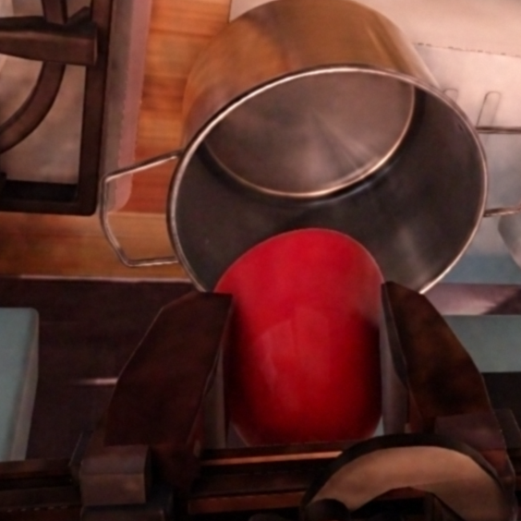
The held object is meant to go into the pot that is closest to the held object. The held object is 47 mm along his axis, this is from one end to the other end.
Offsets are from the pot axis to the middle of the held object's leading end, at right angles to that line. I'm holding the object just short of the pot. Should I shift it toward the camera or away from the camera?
I should shift it away from the camera.
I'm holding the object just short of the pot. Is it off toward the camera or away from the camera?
It's off toward the camera.
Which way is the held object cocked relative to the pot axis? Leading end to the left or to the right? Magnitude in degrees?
1° right
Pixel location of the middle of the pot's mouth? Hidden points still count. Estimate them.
(335, 211)
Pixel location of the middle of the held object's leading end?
(295, 291)
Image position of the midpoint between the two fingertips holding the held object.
(301, 335)
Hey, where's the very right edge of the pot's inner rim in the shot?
(482, 178)
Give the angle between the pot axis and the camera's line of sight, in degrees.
39
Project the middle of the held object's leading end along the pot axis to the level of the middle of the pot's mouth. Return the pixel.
(282, 204)
